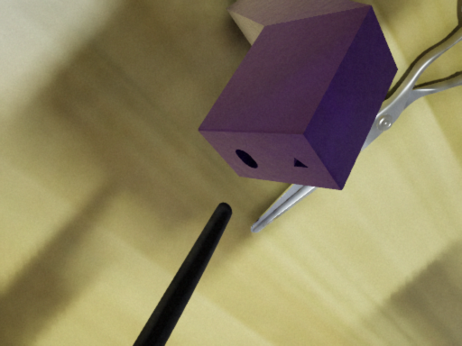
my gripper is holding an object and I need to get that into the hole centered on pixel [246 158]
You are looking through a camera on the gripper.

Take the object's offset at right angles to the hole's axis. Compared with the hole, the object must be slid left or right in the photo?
Left
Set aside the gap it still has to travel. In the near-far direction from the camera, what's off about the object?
It's too near the camera.
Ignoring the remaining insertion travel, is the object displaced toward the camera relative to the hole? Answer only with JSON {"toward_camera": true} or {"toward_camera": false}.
{"toward_camera": true}
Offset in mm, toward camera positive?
6 mm
